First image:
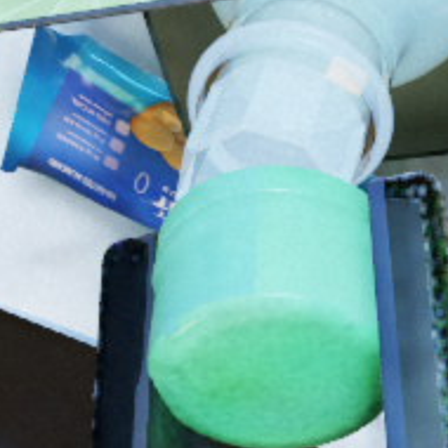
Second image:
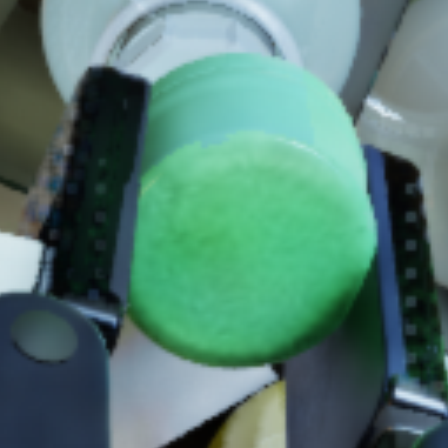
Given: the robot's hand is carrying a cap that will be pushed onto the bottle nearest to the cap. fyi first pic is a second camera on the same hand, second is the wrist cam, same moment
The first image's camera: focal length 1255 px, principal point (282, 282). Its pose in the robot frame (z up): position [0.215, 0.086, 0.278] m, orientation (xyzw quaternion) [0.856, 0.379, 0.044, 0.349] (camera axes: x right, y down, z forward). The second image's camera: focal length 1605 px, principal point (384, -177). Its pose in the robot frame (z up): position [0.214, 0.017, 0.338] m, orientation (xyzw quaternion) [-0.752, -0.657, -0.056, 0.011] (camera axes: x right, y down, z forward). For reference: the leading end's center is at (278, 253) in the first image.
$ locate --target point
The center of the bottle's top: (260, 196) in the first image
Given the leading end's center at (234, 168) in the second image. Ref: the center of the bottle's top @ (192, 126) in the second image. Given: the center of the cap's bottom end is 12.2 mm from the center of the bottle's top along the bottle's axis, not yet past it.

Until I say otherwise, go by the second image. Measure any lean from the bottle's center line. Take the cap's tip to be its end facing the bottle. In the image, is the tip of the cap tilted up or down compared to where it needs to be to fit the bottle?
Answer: up

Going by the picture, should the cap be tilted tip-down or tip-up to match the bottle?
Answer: tip-down

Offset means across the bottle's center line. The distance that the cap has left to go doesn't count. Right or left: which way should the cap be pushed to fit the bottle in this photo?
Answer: It should be pushed to the left.

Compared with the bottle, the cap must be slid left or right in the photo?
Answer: Left

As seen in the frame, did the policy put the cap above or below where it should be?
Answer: Below

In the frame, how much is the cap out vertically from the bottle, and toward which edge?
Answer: 1.4 mm, toward the bottom edge
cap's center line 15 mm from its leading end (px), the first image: (273, 363)
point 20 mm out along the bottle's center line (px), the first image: (221, 307)
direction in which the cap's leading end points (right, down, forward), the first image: [0.02, -0.74, 0.67]
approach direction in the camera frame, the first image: [0.19, -0.63, 0.75]
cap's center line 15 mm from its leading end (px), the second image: (242, 243)
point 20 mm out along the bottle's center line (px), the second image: (188, 176)
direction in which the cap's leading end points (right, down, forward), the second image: [-0.14, -0.26, 0.95]
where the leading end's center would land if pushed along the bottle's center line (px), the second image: (234, 138)
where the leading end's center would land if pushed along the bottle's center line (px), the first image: (298, 188)

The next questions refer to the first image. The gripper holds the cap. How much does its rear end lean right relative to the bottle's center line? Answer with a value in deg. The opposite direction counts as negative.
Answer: 11.1

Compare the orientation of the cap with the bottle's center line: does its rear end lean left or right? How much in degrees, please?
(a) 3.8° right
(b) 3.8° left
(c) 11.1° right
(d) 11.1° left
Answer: c
